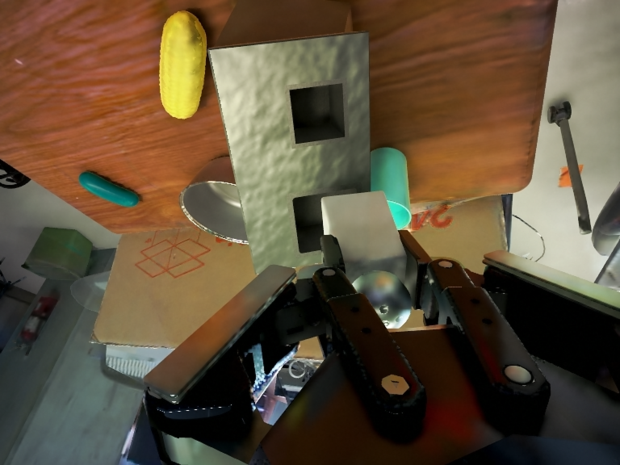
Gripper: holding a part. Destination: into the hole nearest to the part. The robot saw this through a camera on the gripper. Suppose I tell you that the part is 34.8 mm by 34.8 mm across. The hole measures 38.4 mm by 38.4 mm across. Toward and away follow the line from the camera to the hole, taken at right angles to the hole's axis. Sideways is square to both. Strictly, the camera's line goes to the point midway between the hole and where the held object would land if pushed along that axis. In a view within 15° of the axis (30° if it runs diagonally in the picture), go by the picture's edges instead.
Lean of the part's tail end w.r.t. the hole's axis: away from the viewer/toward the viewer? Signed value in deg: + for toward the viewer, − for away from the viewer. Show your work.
Leading end at [353, 220]
50 mm back along its center line: [370, 276]
If it were straight, that would be at [383, 269]
The difference has a component of 0.2 px away from the viewer
At about 1.71 px/mm, that's 0.2 / 1.71 = 0.1 mm
Its tail end leans asin(0.1 / 50) = 0° that way
=> 0
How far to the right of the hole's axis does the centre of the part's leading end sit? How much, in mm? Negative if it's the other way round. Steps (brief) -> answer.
Leading end at [353, 220], hole at [327, 221]
Gap along the axis ≈ 12.8 mm
Pushed straight in, it lands at [347, 210]
Its miss has a component of 23.0 px to the right
Scale that way ≈ 1.65 px/mm
Offset = 23.0 / 1.65 = 13.9 mm
=> 13.9
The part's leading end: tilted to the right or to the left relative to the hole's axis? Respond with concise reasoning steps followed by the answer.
Leading end at [353, 220]
50 mm back along its center line: [370, 276]
If it were straight, that would be at [383, 269]
The difference has a component of 14.8 px to the left
At about 2.23 px/mm, that's 14.8 / 2.23 = 6.6 mm
Its tail end leans asin(6.6 / 50) = 8° that way, so its leading end points to the right
=> right
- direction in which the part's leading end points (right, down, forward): [-0.05, -0.53, 0.84]
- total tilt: 8°
